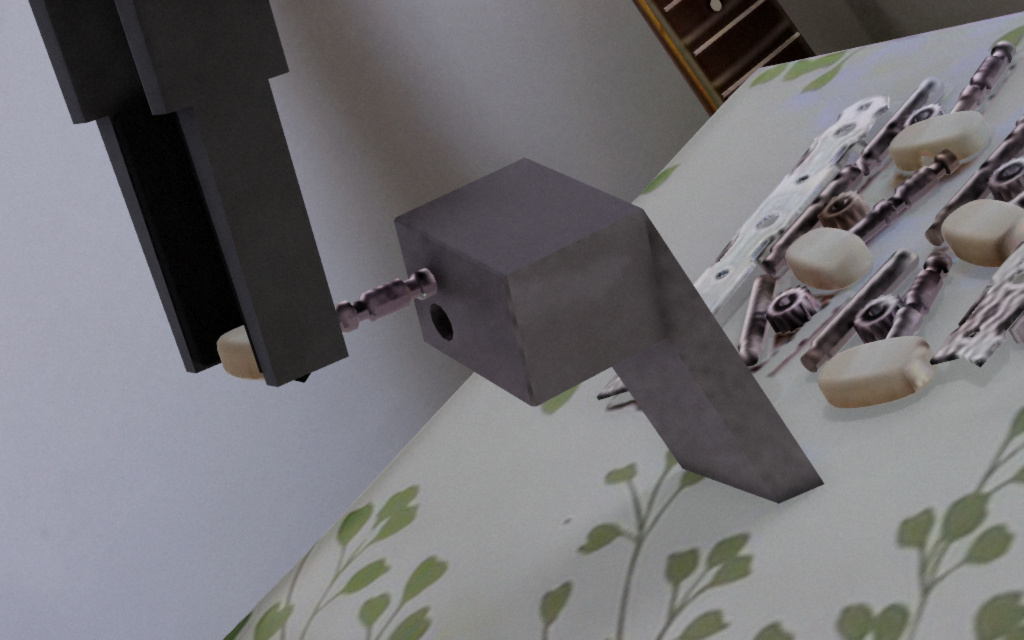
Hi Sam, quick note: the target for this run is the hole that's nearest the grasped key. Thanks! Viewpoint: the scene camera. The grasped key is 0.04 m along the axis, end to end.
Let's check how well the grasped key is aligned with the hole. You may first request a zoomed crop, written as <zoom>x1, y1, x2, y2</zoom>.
<zoom>290, 160, 500, 370</zoom>
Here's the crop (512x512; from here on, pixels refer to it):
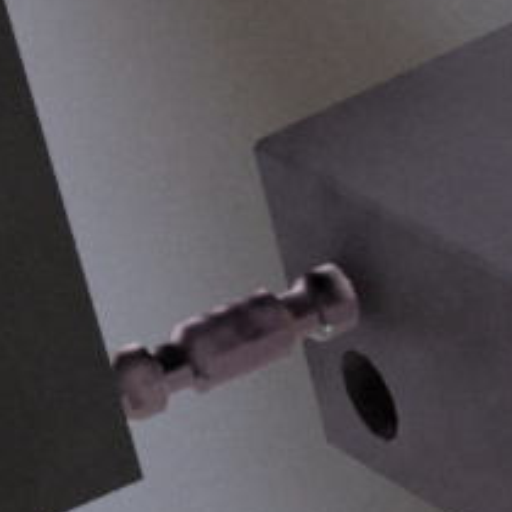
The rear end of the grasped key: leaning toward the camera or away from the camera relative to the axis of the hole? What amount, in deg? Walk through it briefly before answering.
If it were straight, the grasped key would be seen about 67° from end-on
It's seen about 63° from end-on
Its rear end leans 67 - 63 = 4° toward the camera, so its leading end points away from the camera
Final answer: toward, 4°
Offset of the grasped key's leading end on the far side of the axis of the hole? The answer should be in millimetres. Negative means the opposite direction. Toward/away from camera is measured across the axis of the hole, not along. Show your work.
Leading end at [339, 296], hole at [369, 395]
Gap along the axis ≈ 0.6 mm
Pushed straight in, it lands at [346, 292]
Its miss has a component of 24.1 px toward the camera
Scale that way ≈ 5.35 px/mm
Offset = 24.1 / 5.35 = 4.5 mm
Final answer: -4.5
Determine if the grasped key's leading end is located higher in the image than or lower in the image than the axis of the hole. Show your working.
Leading end at [339, 296], hole at [369, 395]
Gap along the axis ≈ 0.6 mm
Pushed straight in, it lands at [346, 292]
Its miss has a component of 102.4 px up in the image
Scale that way ≈ 13.89 px/mm
Offset = 102.4 / 13.89 = 7.4 mm
Final answer: higher
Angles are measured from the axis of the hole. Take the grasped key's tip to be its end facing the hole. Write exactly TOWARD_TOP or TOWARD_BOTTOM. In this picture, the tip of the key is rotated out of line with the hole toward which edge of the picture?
TOWARD_BOTTOM
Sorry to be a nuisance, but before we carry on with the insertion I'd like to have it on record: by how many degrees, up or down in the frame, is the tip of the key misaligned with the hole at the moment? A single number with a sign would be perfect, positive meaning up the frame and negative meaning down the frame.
-2°
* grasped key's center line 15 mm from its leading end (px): [163, 371]
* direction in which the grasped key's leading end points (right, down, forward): [0.80, -0.36, 0.47]
